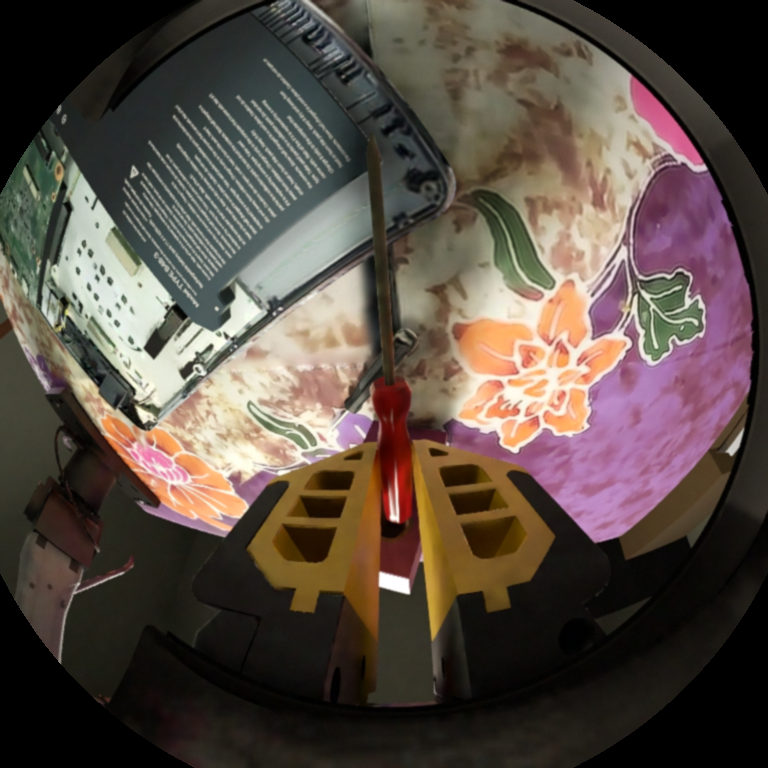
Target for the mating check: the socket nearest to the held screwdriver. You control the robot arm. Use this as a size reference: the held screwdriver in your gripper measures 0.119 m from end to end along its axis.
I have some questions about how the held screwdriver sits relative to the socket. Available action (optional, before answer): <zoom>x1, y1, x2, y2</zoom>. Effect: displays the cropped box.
<zoom>330, 450, 480, 600</zoom>
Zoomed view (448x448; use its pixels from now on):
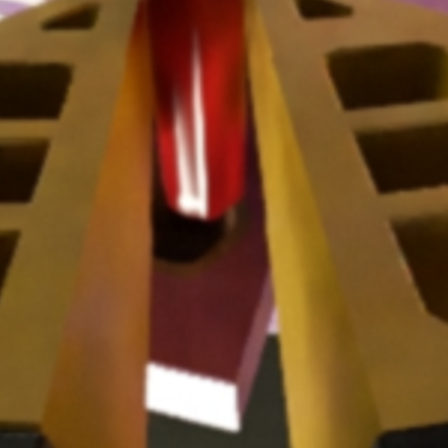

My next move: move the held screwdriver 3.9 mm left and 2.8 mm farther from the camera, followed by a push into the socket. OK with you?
Not yet. Swing the held screwdriver's rear end 9 deg closer to the camera, pivoting on its leading end. Then make that move, and slide it straight in.

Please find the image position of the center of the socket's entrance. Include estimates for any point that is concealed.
(176, 209)

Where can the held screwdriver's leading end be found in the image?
(204, 197)

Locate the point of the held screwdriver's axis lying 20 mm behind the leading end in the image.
(198, 96)

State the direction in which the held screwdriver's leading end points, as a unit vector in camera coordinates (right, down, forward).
[0.07, 0.87, 0.49]

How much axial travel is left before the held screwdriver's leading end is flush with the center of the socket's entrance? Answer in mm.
8.3 mm

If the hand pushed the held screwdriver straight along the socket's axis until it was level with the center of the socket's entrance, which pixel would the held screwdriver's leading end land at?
(207, 223)

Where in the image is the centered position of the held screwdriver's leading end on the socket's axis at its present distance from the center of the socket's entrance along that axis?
(171, 183)

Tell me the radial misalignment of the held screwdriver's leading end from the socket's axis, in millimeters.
4.8
